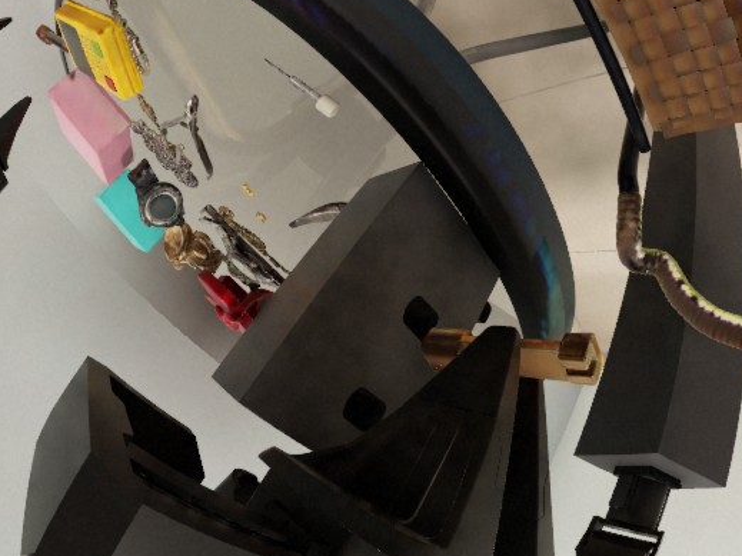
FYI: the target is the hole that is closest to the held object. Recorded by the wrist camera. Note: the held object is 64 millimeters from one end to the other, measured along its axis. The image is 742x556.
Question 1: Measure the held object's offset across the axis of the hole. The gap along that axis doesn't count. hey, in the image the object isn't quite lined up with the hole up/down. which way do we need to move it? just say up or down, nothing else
up
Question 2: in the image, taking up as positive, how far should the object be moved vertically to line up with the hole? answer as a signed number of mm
+12 mm
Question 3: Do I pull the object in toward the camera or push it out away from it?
Push it out away from the camera, 6 mm.
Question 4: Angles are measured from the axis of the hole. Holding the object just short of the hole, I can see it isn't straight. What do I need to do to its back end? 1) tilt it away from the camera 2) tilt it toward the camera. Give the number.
2
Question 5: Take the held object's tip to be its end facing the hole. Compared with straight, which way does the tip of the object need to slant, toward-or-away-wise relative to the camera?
Away from the camera
